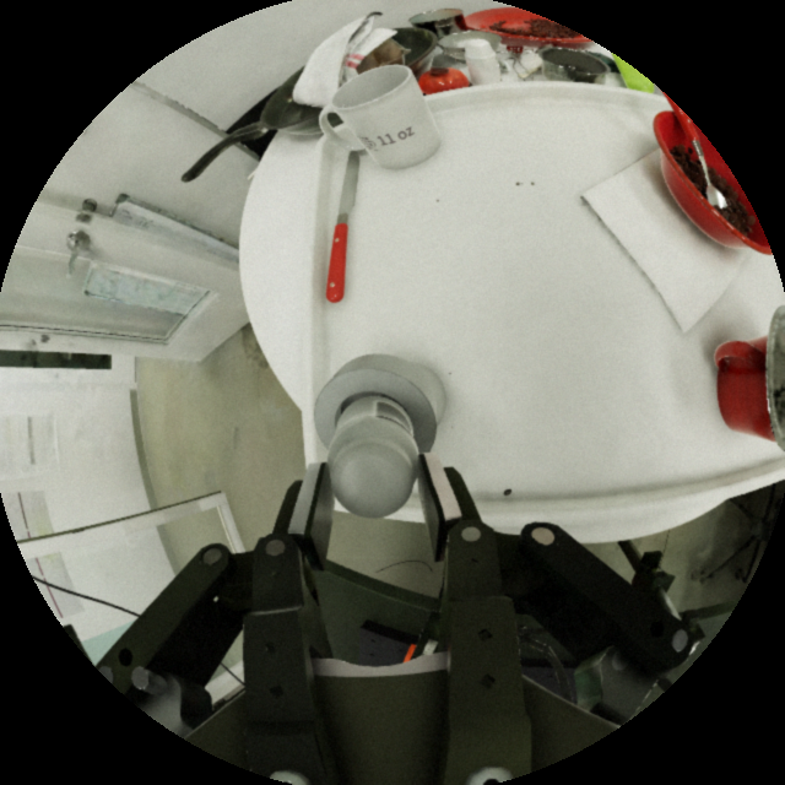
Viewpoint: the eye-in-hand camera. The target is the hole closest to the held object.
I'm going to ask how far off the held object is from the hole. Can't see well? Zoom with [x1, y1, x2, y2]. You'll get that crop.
[230, 360, 510, 640]
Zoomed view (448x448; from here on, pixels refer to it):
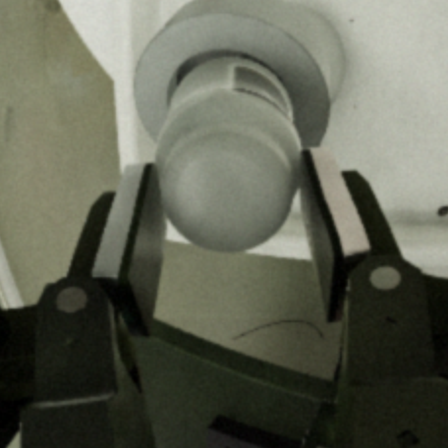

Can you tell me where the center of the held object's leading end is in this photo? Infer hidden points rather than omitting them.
(230, 118)

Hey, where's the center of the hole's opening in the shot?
(227, 107)

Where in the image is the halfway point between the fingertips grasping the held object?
(229, 179)

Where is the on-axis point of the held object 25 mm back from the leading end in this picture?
(229, 138)

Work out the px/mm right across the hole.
2.6

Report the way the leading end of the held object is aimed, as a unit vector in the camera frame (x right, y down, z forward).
[-0.05, -0.10, 0.99]

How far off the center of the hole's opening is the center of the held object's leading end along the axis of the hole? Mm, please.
9.2 mm

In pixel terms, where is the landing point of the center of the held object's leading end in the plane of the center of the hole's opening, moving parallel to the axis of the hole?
(235, 104)

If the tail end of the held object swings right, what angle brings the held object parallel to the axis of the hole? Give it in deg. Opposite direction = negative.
-4

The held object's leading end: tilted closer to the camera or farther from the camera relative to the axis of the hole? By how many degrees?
21° farther

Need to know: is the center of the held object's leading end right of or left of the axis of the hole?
Right

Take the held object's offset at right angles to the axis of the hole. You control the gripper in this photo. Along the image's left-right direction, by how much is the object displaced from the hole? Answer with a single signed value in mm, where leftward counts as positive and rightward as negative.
-2.4 mm
